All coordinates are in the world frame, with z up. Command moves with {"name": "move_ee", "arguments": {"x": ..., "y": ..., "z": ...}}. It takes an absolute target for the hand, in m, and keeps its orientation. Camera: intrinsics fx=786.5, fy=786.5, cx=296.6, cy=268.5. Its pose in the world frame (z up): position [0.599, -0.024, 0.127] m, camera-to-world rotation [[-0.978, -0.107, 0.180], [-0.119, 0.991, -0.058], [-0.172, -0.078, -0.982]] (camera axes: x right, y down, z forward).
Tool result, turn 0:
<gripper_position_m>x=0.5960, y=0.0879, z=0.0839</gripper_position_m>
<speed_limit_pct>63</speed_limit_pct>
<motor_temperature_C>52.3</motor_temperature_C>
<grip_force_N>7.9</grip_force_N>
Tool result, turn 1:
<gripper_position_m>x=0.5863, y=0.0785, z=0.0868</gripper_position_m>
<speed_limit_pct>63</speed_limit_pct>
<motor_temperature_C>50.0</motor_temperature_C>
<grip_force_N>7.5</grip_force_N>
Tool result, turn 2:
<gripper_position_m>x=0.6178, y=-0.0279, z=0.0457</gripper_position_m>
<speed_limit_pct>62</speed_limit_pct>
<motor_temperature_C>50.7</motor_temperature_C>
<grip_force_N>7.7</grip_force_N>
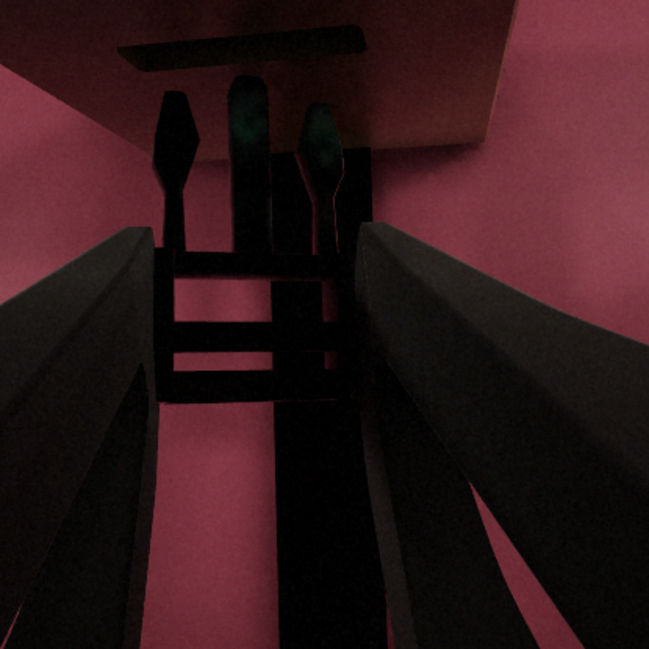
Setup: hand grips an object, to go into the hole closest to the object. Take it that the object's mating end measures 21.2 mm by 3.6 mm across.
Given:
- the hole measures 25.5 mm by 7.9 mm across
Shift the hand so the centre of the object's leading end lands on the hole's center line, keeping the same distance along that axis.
{"name": "move_ee", "arguments": {"x": 0.6166, "y": -0.0281, "z": 0.0527}}
